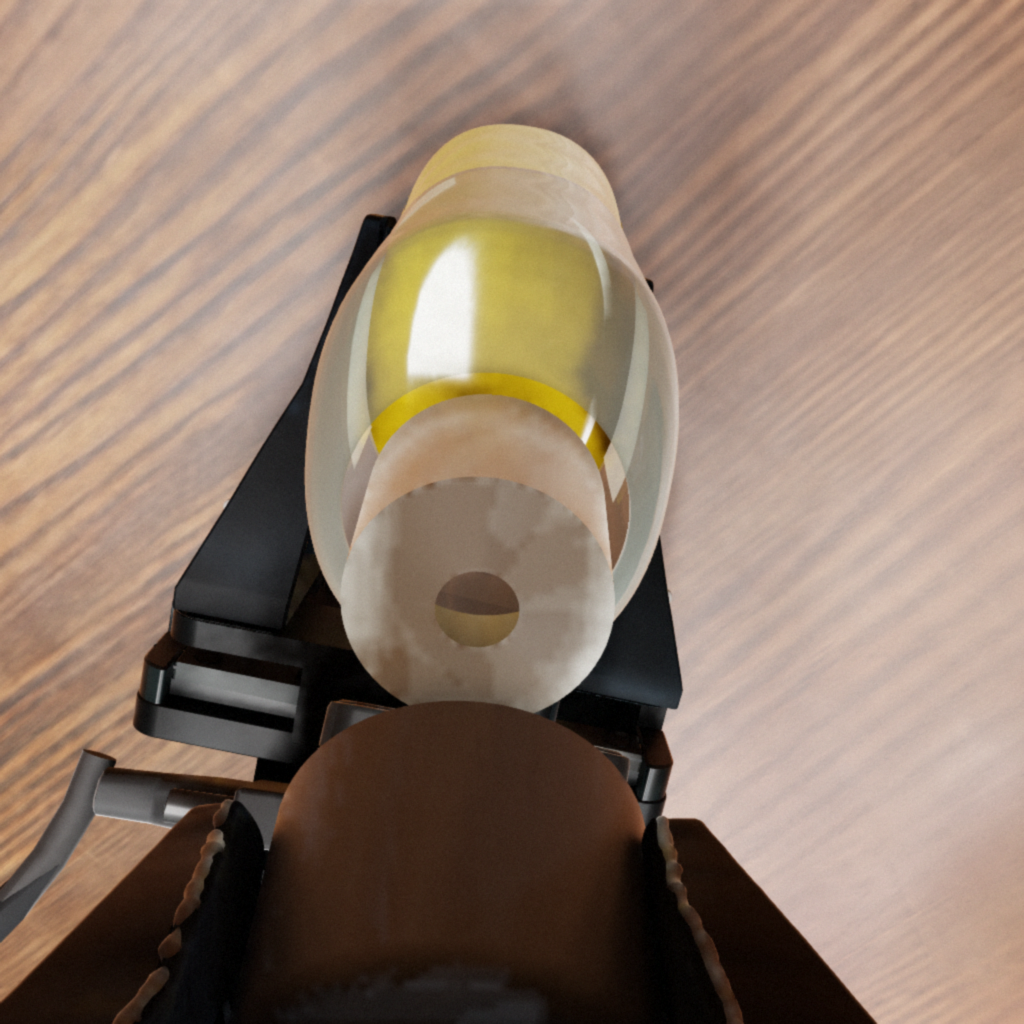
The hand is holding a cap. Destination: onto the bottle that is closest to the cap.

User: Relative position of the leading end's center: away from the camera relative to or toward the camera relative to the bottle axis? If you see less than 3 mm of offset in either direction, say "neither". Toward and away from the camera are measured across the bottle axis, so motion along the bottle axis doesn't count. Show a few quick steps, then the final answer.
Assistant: Leading end at (461, 852), bottle at (477, 609)
Gap along the axis ≈ 16.6 mm
Pushed straight on, it lands at (469, 745)
Its miss has a component of 135.8 px away from the camera
Scale that way ≈ 9.0 px/mm
Offset = 135.8 / 9.0 = 15.1 mm
Answer: Away
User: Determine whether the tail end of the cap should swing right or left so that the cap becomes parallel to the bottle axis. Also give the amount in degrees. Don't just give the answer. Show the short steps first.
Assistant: Leading end at (461, 852)
10 mm back along its center line: (455, 941)
If it were straight, that would be at (454, 933)
The difference has a component of 2.0 px right
At about 12.64 px/mm, that's 2.0 / 12.64 = 0.2 mm
Its tail end leans asin(0.2 / 10) = 1° that way, so its leading end points left
Answer: Left, 1°
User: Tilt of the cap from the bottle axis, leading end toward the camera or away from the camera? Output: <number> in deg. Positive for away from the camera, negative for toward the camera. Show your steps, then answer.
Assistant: If it were straight, the cap would be seen about 38° from end-on
It's seen about 43° from end-on
Its tail end leans 43 - 38 = 5° away from the camera, so its leading end points toward the camera
Answer: -5
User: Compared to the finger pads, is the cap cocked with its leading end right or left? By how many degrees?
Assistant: 0°
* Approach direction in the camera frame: [0.01, -0.38, 0.93]
